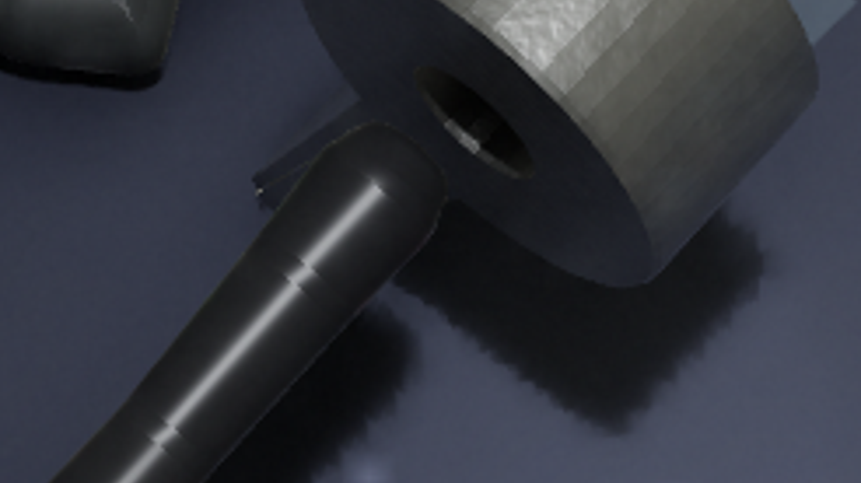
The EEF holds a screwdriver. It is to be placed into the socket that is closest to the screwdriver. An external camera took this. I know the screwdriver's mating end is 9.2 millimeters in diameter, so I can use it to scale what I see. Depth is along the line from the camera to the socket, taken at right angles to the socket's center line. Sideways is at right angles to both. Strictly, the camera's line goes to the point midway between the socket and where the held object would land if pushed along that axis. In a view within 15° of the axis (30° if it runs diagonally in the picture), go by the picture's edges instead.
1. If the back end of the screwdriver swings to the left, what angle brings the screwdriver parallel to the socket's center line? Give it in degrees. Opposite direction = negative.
3
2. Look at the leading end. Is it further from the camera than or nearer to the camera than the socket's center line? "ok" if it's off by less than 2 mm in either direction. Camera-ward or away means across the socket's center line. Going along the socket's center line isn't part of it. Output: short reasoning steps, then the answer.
Leading end at (419, 143), socket at (474, 122)
Gap along the axis ≈ 2.5 mm
Pushed straight in, it lands at (443, 117)
Its miss has a component of 16.9 px further from the camera
Scale that way ≈ 4.39 px/mm
Offset = 16.9 / 4.39 = 3.8 mm
Final answer: further
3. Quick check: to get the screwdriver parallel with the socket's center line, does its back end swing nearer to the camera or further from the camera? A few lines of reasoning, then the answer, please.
Leading end at (419, 143)
20 mm back along its center line: (227, 366)
If it were straight, that would be at (220, 353)
The difference has a component of 6.1 px further from the camera
At about 3.41 px/mm, that's 6.1 / 3.41 = 1.8 mm
Its back end leans asin(1.8 / 20) = 5° that way, so its leading end points nearer to the camera
Final answer: nearer
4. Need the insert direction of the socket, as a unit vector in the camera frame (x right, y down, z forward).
[0.63, -0.71, 0.32]
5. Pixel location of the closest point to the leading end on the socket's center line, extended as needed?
(449, 148)
